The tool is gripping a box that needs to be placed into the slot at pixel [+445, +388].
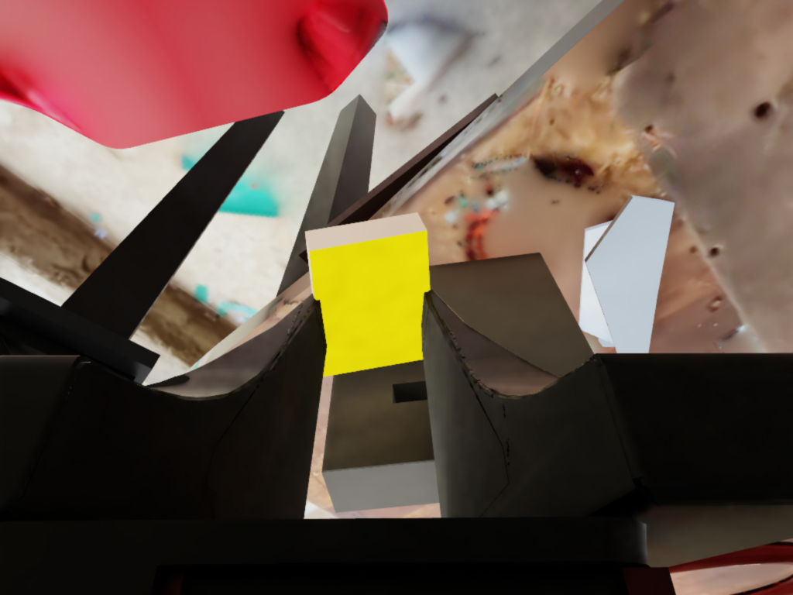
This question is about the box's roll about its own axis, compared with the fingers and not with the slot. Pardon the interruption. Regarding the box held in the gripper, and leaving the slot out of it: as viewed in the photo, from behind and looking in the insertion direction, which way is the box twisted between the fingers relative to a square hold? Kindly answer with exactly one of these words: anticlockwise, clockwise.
anticlockwise

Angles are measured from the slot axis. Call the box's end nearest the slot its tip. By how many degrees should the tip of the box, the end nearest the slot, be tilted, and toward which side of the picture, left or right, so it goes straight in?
9° to the right

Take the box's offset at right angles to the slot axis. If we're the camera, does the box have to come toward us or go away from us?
away from us

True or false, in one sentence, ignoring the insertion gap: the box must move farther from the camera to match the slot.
True, it must move farther from the camera.

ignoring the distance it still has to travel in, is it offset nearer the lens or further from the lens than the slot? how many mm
nearer the lens, 1.8 mm

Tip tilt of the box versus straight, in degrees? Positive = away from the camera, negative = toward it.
+9°

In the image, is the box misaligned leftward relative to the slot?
Yes

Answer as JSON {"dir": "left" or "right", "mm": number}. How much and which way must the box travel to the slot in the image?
{"dir": "right", "mm": 22.1}

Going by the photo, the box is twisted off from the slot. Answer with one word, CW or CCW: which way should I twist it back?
CW

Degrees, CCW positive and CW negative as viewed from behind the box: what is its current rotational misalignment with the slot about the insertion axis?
13°

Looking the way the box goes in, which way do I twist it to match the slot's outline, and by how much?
Clockwise, 13°
